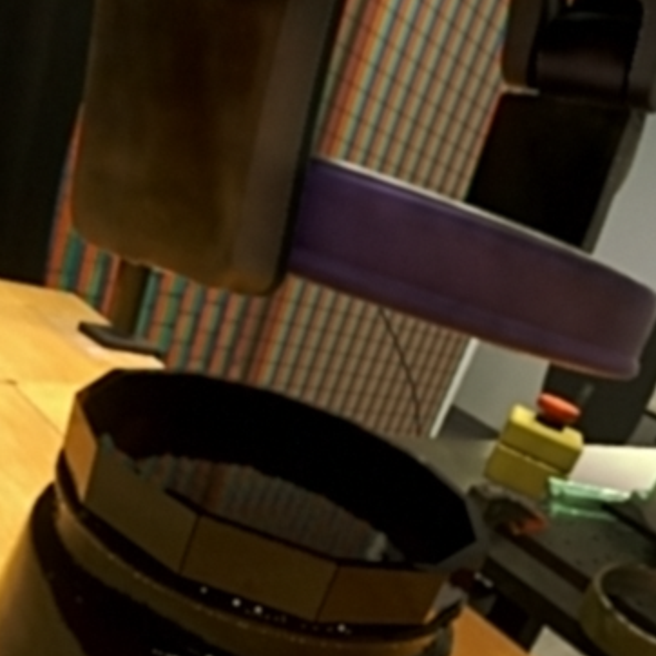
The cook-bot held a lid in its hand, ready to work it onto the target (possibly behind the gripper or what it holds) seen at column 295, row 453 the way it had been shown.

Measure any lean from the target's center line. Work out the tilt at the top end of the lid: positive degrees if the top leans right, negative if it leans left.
-3.5°
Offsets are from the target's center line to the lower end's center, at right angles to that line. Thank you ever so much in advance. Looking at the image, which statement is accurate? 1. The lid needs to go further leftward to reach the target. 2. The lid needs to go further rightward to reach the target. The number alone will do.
1
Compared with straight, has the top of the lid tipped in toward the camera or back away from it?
It has tipped 2.5 degrees back away from the camera.
